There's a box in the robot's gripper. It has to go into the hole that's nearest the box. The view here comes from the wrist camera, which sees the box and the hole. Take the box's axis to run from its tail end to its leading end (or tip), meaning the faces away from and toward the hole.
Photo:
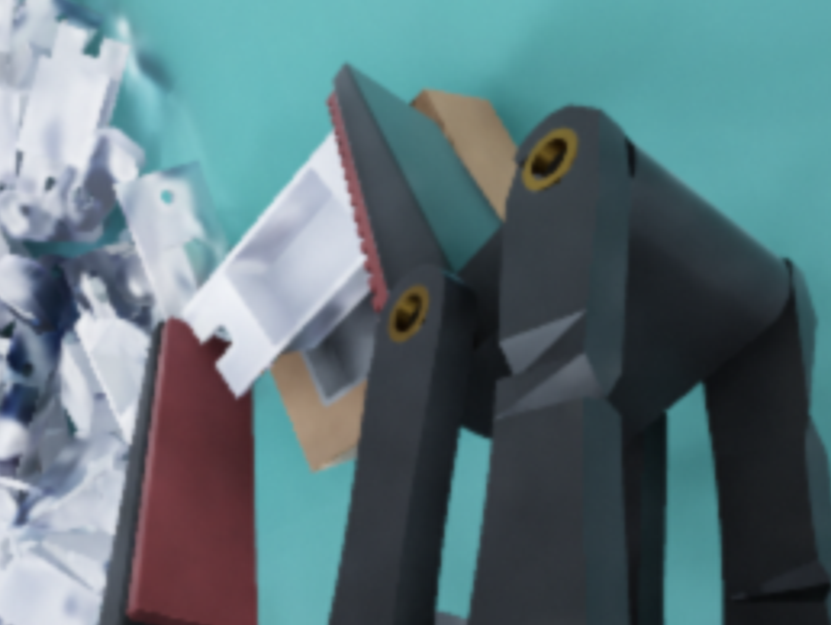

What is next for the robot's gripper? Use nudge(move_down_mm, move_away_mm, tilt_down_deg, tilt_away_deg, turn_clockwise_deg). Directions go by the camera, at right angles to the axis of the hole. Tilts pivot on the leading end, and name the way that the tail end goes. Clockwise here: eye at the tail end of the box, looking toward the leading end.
nudge(13.1, 2.9, 5, 13, 12)
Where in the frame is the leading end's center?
[332, 262]
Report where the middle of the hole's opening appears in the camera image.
[348, 319]
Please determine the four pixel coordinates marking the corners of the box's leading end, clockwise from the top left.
[350, 173], [411, 248], [314, 350], [261, 274]
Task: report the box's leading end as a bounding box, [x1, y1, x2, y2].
[261, 173, 411, 350]
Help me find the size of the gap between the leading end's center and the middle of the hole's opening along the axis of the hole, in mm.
6 mm
